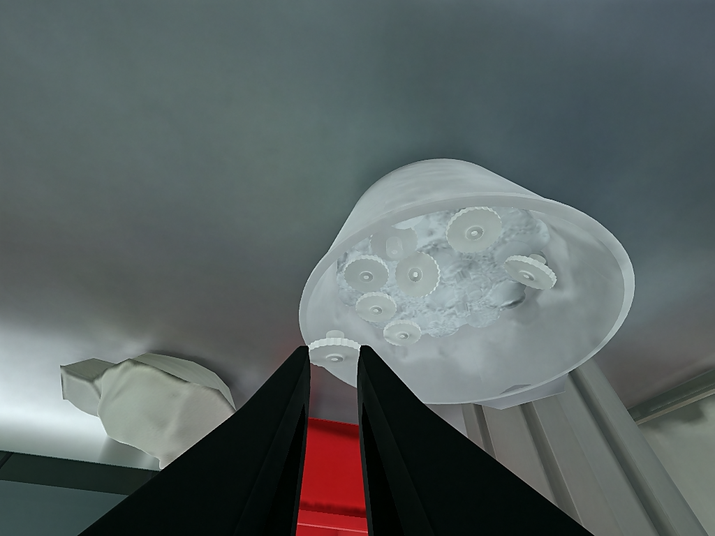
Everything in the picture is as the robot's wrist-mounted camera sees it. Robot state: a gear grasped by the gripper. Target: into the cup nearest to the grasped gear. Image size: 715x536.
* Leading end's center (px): (335, 334)
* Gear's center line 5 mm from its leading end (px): (334, 350)
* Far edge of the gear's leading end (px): (336, 338)
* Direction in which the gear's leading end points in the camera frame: [-0.03, -0.76, 0.65]
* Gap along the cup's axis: 4 mm
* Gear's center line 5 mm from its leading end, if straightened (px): (333, 349)
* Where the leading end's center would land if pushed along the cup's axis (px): (336, 324)
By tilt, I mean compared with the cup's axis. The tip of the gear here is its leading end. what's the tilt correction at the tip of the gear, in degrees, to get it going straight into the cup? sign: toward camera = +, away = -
-10°
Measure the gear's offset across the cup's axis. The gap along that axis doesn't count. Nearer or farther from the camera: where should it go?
farther
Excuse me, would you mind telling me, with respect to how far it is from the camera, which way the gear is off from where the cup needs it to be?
Too near the camera
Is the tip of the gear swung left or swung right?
It's swung left.
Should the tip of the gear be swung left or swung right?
It should be swung right.
